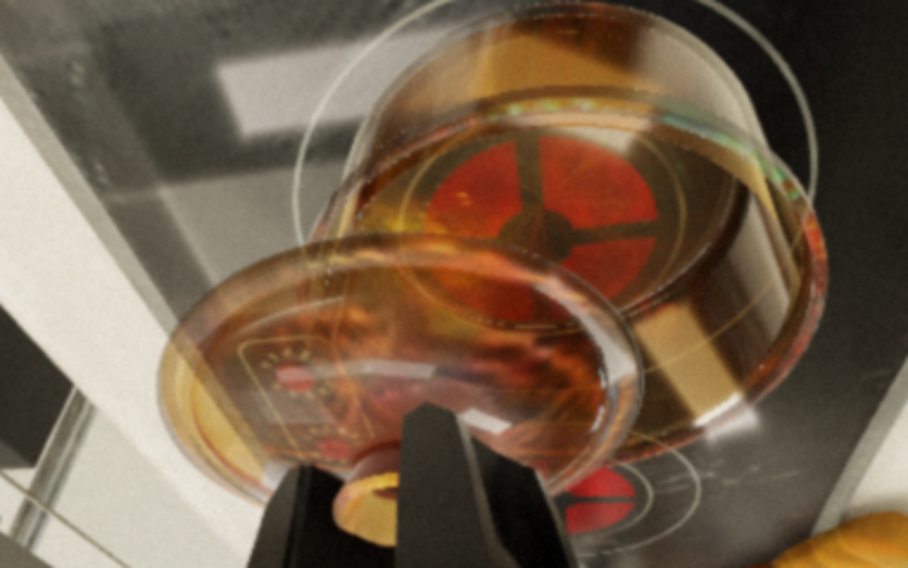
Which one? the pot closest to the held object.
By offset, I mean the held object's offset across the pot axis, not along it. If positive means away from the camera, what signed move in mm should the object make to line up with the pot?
-7.7 mm
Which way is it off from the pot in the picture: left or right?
Left
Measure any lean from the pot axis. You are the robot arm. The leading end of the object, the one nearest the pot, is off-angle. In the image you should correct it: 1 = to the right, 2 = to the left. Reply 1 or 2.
1
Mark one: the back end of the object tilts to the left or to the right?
right
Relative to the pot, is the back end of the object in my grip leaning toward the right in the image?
Yes
